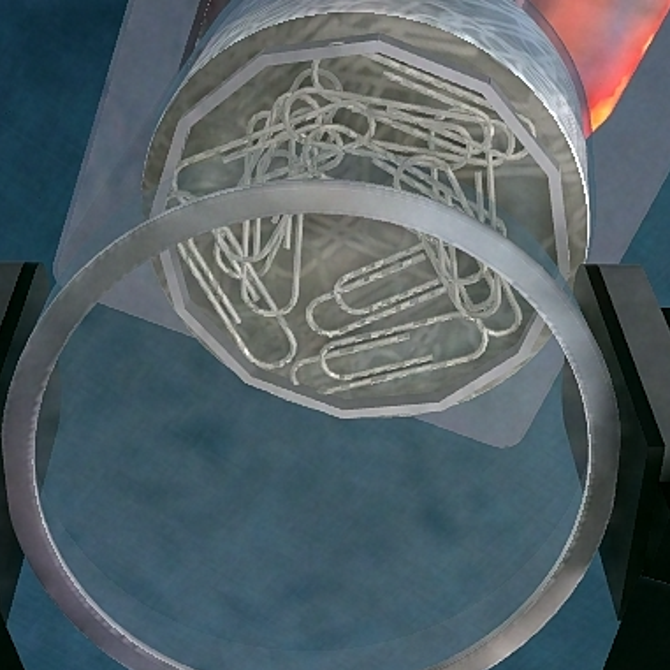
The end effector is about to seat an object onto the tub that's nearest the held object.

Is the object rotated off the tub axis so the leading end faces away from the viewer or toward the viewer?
Away
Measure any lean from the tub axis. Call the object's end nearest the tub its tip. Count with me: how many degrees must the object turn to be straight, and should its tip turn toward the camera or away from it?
8.6 degrees, toward the camera.
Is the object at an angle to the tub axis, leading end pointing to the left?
Yes
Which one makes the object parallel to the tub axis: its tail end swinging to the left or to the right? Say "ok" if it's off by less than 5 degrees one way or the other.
Left
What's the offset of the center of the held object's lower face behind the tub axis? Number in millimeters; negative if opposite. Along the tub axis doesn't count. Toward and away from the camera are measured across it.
2.8
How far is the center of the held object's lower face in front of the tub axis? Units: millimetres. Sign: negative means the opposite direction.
-2.8
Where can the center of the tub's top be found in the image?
[358, 245]
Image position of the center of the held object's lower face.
[314, 420]
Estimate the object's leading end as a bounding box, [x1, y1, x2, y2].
[24, 145, 597, 649]
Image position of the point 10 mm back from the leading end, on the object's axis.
[315, 467]
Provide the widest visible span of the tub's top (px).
420 px
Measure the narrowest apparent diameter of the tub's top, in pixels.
370 px
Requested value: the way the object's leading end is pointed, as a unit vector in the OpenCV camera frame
[-0.06, -0.43, 0.90]
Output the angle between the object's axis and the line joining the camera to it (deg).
28.2 degrees
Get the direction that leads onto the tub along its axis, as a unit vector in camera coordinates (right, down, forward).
[0.10, -0.52, 0.85]
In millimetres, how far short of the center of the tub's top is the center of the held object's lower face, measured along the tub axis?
35.7 mm
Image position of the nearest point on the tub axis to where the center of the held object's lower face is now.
[317, 399]
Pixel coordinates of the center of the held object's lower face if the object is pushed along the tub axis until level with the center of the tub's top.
[356, 264]
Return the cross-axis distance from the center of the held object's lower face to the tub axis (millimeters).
2.8 mm
